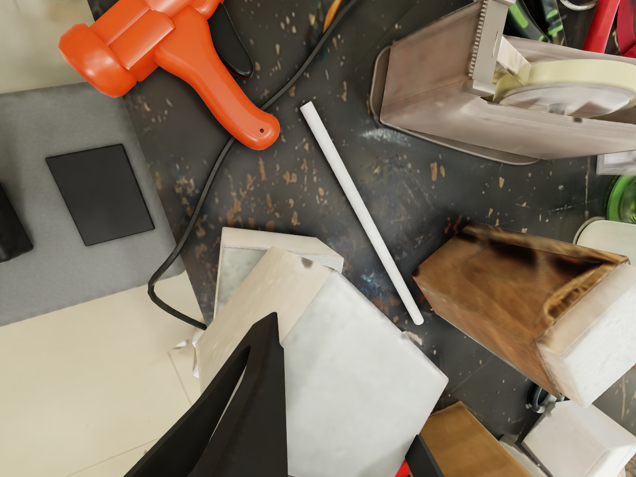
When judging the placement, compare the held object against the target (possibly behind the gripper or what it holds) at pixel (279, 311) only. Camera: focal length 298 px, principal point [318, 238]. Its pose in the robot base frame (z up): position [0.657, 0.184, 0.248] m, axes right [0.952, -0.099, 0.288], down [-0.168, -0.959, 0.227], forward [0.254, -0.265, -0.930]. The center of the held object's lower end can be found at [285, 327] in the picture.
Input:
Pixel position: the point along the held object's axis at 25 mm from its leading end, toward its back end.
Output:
[300, 343]
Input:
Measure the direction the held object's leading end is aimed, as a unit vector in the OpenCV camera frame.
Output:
[-0.42, -0.08, 0.90]
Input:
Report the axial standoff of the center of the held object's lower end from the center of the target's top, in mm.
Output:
16.2
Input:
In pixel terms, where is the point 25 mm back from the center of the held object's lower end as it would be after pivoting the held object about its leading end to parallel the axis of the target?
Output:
[294, 350]
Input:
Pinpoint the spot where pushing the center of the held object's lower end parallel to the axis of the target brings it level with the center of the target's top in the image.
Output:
[281, 315]
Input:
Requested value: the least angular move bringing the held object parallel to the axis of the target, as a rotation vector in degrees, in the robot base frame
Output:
[7, -9, 0]
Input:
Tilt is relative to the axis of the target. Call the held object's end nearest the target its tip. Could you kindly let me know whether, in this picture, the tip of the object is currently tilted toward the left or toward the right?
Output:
The tip is tilted toward the left.
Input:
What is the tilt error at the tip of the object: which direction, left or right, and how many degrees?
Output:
Left, 10°
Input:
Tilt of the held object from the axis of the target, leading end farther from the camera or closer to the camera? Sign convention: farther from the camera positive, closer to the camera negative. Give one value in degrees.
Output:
5
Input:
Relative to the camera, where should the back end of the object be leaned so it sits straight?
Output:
Away from the camera
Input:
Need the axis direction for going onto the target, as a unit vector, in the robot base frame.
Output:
[0.00, 0.00, -1.00]
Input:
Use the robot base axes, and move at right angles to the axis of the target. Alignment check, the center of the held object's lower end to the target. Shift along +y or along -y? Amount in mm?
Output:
3.3 mm +y
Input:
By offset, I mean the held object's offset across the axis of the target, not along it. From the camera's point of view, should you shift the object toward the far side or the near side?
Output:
The near side
